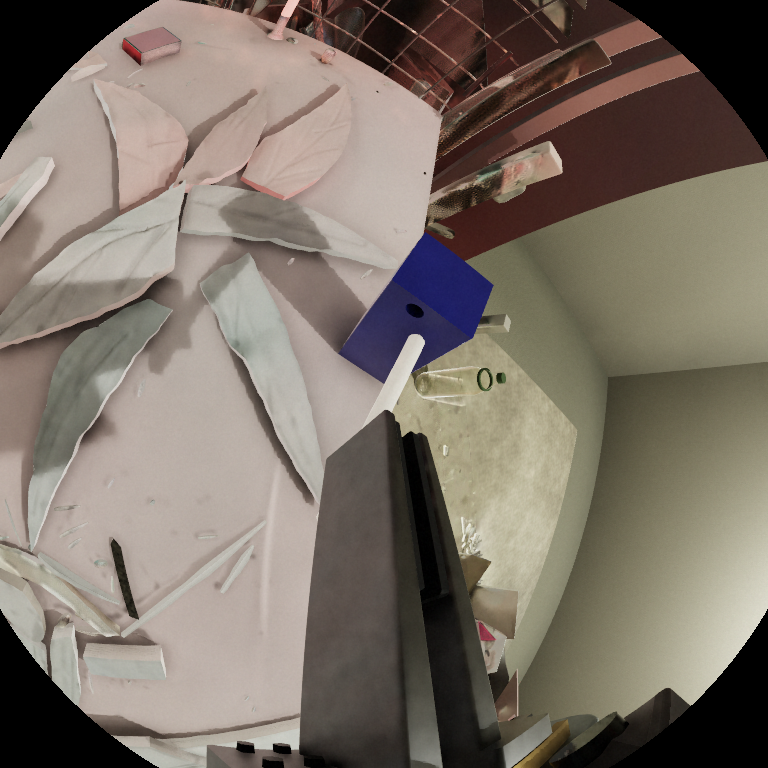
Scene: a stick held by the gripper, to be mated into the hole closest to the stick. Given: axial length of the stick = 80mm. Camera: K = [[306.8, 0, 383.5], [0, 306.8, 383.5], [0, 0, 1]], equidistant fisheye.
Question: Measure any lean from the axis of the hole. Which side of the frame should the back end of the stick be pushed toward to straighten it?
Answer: Left
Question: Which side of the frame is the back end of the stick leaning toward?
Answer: Right
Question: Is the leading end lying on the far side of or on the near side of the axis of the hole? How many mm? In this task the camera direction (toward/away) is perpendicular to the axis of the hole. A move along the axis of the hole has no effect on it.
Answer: 8.6 mm to the far side
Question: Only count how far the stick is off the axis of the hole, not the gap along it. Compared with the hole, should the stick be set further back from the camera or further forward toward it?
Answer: Further forward
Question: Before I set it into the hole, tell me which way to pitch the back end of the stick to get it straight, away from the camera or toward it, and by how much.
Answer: Toward the camera by 3°
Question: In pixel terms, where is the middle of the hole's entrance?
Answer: (414,310)
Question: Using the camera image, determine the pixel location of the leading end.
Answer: (418,337)
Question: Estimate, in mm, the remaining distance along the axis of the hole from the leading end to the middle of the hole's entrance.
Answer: 4.3 mm
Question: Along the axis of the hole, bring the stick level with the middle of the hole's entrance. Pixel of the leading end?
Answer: (422,329)
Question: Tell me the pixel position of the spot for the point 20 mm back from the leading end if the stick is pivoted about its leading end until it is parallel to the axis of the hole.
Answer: (396,376)
